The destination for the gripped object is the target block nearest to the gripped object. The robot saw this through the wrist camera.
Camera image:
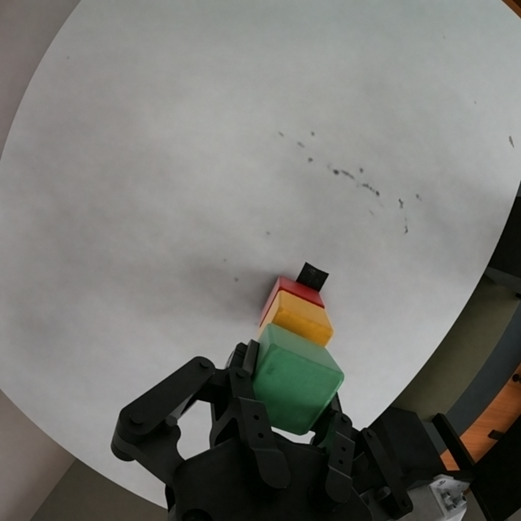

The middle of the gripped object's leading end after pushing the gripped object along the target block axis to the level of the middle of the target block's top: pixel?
(282, 350)
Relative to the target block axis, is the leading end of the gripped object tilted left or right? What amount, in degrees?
6° left
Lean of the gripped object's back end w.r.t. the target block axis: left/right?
Right
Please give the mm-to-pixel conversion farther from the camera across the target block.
1.1
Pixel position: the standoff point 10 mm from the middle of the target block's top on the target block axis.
(294, 352)
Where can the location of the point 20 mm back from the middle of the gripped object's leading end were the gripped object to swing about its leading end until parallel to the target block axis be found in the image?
(281, 379)
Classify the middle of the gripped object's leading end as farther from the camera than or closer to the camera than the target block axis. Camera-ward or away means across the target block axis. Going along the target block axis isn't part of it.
Farther
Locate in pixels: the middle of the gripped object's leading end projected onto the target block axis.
(294, 358)
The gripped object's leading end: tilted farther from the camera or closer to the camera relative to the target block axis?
Farther
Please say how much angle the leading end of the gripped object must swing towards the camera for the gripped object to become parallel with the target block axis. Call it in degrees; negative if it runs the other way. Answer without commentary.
9
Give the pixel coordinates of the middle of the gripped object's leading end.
(282, 362)
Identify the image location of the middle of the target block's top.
(293, 345)
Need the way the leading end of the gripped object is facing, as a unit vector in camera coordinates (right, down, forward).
[-0.01, -0.03, 1.00]
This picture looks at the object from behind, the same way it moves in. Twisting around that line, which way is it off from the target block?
Clockwise.
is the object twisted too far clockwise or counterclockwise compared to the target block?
clockwise
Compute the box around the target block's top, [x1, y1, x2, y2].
[253, 308, 335, 377]
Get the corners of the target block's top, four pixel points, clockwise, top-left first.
(279, 308), (335, 332), (305, 377), (253, 357)
